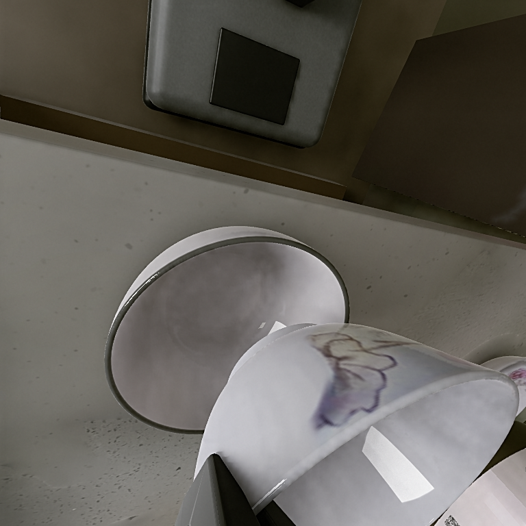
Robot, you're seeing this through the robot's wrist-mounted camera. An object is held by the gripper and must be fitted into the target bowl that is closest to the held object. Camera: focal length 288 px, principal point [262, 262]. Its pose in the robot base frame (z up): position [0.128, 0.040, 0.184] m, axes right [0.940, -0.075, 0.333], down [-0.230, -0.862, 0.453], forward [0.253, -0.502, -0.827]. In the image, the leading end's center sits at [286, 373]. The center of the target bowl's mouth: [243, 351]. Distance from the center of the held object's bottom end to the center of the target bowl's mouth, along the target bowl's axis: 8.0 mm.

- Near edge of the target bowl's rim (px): [195, 256]
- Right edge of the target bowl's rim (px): [346, 300]
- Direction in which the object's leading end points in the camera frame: [-0.38, -0.43, 0.82]
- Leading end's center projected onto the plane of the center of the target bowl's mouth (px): [279, 360]

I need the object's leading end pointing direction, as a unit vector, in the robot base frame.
[-0.05, -0.01, -1.00]

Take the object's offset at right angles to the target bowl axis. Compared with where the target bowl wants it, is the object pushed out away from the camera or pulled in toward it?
Pushed out

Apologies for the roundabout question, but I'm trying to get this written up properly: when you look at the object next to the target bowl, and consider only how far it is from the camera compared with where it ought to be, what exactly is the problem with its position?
It's too far from the camera

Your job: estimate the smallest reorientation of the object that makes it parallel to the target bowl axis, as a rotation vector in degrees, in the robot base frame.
[0, -3, 0]

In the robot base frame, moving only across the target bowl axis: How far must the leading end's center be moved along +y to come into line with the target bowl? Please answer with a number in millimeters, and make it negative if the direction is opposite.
13.4

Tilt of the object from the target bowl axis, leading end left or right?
Left

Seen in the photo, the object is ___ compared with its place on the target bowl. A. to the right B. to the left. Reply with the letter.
A

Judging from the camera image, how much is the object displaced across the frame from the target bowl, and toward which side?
13.2 mm toward the right
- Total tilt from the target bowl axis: 3°
